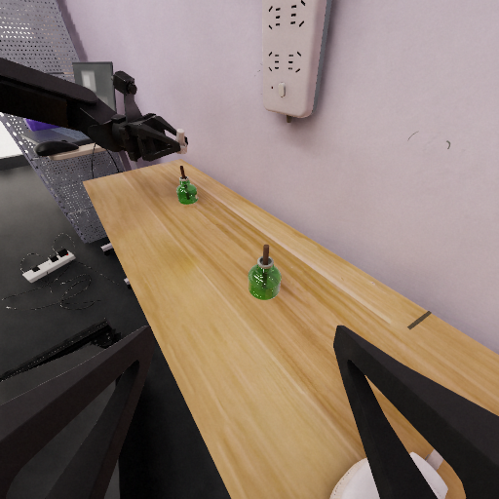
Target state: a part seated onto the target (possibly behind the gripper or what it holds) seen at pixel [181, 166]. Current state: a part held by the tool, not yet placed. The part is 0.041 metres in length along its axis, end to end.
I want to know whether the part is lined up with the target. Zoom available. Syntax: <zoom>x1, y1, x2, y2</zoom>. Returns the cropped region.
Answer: <zoom>130, 90, 230, 190</zoom>
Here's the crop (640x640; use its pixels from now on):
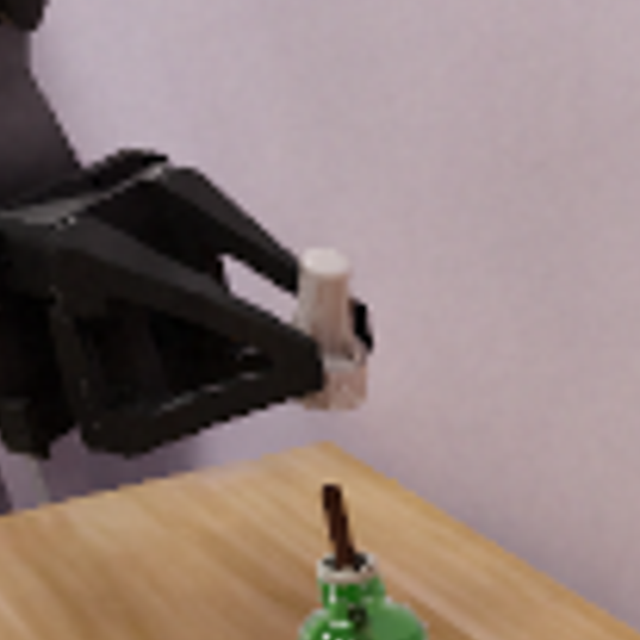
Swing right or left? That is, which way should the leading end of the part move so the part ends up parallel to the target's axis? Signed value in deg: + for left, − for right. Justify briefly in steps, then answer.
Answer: Leading end at x=320, y=385
30 mm back along its center line: x=325, y=295
If it were straight, that would be at x=299, y=284
The difference has a component of 23.2 px right
At about 3.29 px/mm, that's 23.2 / 3.29 = 7.1 mm
Its back end leans asin(7.1 / 30) = 14° that way, so its leading end points left
=> -14
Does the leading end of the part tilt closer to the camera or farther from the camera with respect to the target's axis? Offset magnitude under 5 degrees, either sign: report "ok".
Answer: Farther
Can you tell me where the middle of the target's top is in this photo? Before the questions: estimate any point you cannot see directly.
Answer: x=330, y=487
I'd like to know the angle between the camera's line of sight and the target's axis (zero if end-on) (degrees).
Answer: 71
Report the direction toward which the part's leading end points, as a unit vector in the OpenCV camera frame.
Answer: [-0.30, 0.57, 0.76]
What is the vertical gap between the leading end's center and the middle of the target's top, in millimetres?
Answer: 31.2
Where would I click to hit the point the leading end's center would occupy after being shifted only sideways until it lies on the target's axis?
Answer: x=309, y=391
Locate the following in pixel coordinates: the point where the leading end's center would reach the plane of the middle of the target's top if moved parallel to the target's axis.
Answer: x=340, y=481
